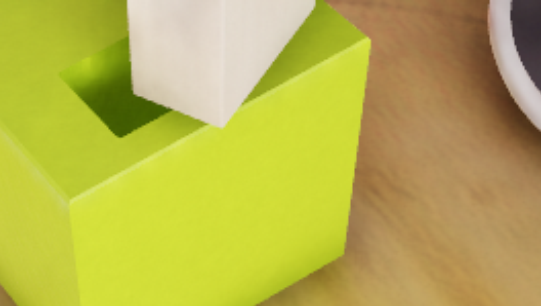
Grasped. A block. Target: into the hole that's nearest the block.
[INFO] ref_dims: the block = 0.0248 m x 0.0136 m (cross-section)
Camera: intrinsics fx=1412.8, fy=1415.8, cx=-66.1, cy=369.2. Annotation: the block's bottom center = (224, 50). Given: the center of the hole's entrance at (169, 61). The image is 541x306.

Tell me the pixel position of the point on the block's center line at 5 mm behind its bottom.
(224, 23)
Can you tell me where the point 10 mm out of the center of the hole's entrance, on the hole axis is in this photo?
(168, 4)
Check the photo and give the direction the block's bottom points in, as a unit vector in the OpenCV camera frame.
[0.16, 0.54, 0.83]
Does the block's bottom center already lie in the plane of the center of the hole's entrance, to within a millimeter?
yes
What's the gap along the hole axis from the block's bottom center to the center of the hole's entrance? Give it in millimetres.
0.5 mm
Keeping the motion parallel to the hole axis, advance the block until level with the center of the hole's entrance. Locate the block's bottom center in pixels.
(224, 53)
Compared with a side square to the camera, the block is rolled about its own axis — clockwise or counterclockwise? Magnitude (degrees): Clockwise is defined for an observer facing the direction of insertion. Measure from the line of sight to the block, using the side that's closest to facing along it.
29 deg clockwise
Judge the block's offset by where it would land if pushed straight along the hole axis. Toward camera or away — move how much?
1.1 mm toward the camera.
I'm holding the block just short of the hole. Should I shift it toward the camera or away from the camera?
I should shift it toward the camera.
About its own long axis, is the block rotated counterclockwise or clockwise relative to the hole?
counterclockwise
